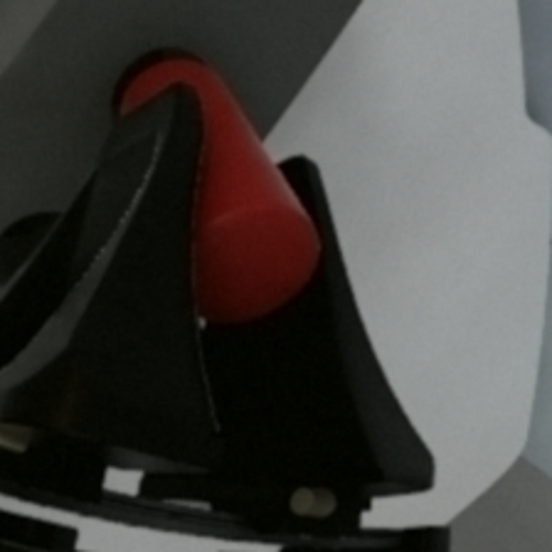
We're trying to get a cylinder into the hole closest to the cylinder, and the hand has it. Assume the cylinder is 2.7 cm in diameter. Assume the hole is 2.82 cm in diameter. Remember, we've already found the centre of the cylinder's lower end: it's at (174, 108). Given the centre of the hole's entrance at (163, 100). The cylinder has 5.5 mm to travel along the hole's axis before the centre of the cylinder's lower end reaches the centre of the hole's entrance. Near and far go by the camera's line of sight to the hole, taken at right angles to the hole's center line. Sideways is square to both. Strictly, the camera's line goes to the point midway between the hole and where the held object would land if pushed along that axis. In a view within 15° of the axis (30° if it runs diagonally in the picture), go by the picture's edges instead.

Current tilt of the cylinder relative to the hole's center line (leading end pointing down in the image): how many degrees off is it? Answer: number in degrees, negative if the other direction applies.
-13
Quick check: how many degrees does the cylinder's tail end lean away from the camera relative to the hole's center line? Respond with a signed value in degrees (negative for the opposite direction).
-5
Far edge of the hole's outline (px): (197, 129)
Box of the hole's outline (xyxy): [110, 46, 212, 151]
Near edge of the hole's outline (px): (126, 67)
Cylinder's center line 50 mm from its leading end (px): (231, 236)
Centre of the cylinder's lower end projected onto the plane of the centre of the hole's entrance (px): (165, 100)
